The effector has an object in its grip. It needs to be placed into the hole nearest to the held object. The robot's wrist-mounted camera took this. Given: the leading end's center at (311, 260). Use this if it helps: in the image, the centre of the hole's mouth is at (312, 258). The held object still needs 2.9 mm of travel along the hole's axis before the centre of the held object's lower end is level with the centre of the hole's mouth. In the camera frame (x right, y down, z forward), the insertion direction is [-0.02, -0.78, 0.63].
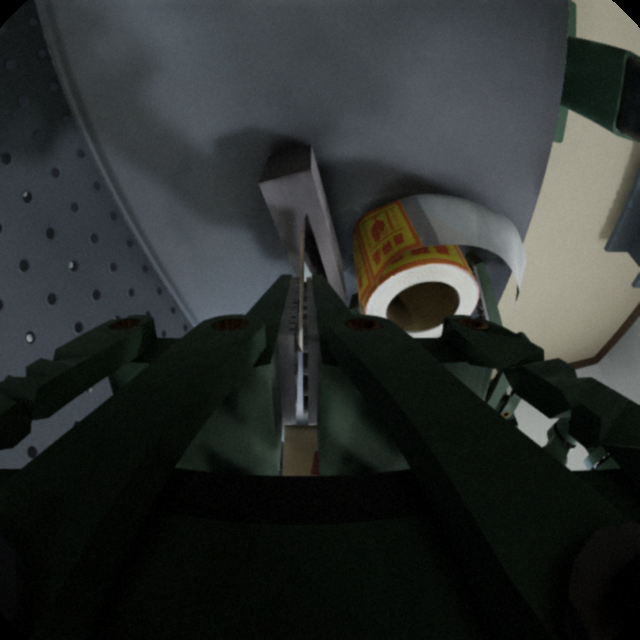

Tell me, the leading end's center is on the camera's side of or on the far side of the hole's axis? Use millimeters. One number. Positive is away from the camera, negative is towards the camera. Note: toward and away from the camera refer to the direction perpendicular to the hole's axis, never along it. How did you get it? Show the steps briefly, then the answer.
Leading end at (311, 260), hole at (312, 258)
Gap along the axis ≈ 2.9 mm
Pushed straight in, it lands at (311, 256)
Its miss has a component of 2.5 px towards the camera
Scale that way ≈ 1.51 px/mm
Offset = 2.5 / 1.51 = 1.7 mm
Answer: -1.7
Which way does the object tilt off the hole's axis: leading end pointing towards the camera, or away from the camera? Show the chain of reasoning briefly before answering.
If it were straight, the object would be seen about 40° from end-on
It's seen about 46° from end-on
Its rear end leans 46 - 40 = 6° away from the camera, so its leading end points towards the camera
Answer: Towards
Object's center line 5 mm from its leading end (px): (311, 267)
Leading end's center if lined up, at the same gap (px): (312, 262)
